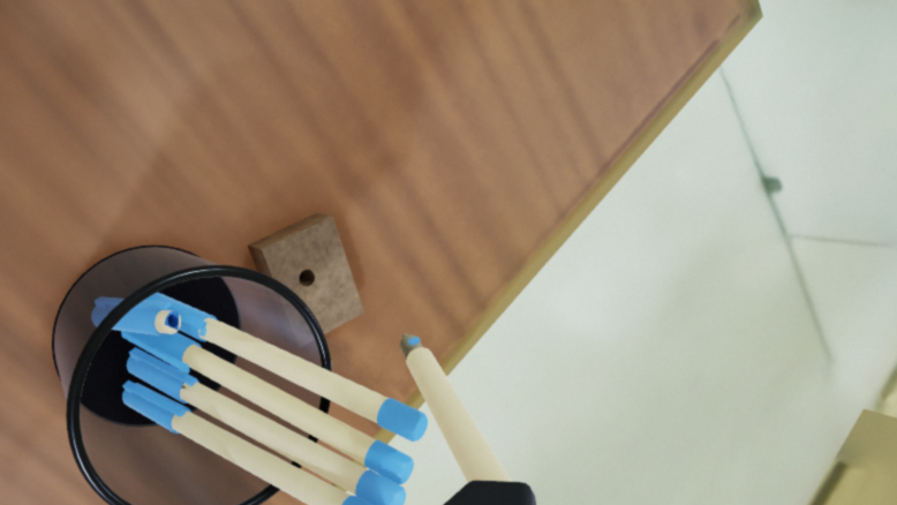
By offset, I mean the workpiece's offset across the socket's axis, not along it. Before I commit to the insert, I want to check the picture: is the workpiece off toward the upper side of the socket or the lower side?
It's off toward the lower side in the picture.
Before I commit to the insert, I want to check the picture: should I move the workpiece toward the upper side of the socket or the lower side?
Move it toward the upper side in the picture.
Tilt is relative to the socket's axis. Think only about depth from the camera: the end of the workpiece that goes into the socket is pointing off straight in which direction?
Away from the camera
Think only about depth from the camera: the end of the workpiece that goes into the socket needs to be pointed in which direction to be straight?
Toward the camera
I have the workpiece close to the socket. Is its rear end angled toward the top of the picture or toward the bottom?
Bottom
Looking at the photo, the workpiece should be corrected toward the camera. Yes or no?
No
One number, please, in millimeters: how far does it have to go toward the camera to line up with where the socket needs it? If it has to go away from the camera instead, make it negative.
-4 mm
